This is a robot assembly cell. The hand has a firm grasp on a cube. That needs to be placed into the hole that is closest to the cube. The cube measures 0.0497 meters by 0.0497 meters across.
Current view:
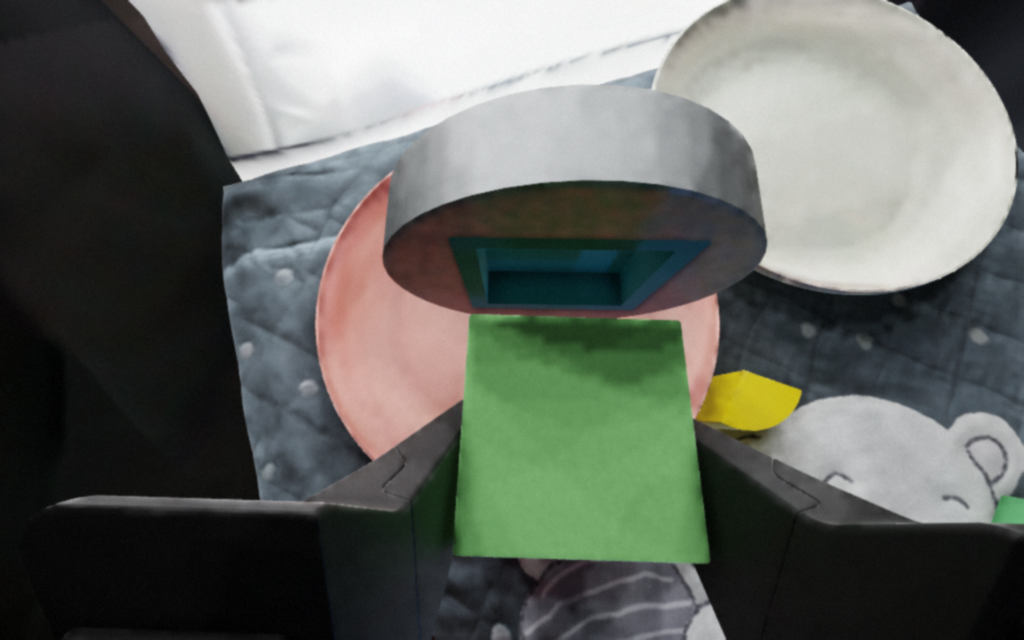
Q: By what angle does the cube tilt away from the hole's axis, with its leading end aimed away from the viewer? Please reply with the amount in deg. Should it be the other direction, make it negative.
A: 6

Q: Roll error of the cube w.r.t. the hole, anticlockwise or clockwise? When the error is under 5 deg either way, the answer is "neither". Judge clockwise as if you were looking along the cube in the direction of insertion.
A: neither

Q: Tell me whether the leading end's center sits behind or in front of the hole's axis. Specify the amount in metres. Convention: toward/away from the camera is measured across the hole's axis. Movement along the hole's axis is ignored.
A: In front, 0.0042 m

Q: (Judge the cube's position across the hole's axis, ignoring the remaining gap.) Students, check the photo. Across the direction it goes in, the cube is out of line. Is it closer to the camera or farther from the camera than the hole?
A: Closer

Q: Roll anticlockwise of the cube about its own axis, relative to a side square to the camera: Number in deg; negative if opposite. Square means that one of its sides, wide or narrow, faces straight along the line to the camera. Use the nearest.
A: -8
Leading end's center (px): (561, 345)
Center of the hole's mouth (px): (562, 282)
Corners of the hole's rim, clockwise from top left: (475, 248), (676, 251), (621, 305), (487, 303)
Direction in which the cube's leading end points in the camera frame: [0.03, -0.94, 0.34]
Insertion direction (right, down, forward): [0.02, -0.97, 0.24]
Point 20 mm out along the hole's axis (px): (564, 345)

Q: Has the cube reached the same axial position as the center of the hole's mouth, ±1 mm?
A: No
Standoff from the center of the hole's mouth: 0.0209 m
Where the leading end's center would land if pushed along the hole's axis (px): (560, 278)
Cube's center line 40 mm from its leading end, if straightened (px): (563, 491)
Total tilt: 6 deg
